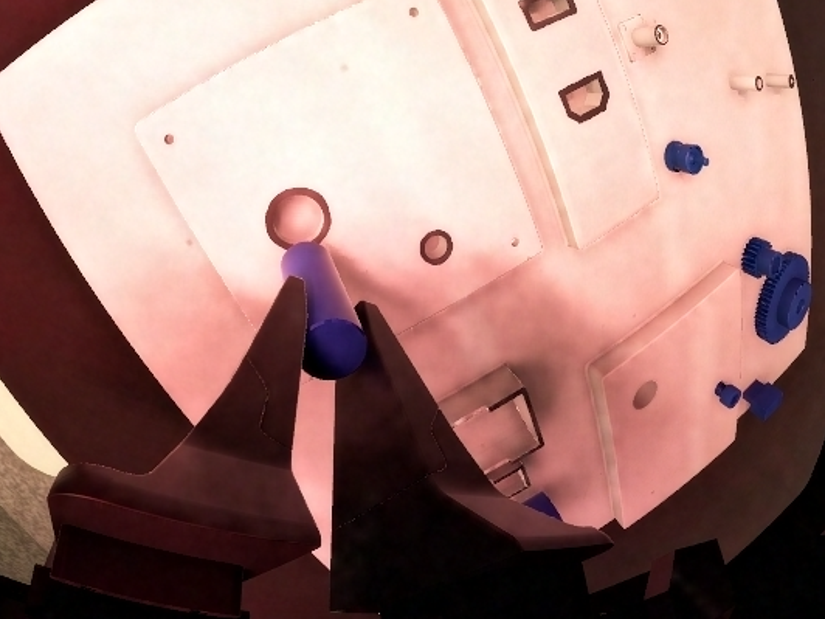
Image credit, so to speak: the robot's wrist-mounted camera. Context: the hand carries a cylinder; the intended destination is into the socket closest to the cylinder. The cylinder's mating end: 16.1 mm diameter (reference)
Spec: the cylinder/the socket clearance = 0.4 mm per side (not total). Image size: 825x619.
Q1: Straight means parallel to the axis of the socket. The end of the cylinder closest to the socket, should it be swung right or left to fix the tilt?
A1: It should be swung right.
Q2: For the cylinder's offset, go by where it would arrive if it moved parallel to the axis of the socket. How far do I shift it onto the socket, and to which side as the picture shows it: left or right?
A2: 1.6 mm to the left
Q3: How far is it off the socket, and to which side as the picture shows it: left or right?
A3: 1.6 mm to the right
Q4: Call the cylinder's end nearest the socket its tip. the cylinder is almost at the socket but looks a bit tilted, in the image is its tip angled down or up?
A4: its tip is angled up.
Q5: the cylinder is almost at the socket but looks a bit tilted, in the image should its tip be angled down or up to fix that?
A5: its tip should be angled down.
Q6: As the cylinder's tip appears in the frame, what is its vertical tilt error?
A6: Tip tilted up
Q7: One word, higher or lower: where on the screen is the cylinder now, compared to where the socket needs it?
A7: lower
